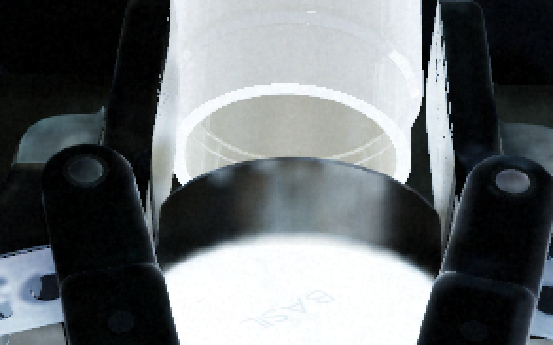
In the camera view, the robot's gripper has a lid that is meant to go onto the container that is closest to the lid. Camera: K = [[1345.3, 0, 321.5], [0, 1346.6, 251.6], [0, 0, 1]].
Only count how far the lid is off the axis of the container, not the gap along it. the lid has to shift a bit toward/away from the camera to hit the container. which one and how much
away, 5 mm
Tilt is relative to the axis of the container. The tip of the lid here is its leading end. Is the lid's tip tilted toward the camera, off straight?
Yes.
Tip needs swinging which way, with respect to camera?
Away from the camera.
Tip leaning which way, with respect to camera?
Toward the camera.
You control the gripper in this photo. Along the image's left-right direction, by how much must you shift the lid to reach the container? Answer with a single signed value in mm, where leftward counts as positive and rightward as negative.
+2 mm
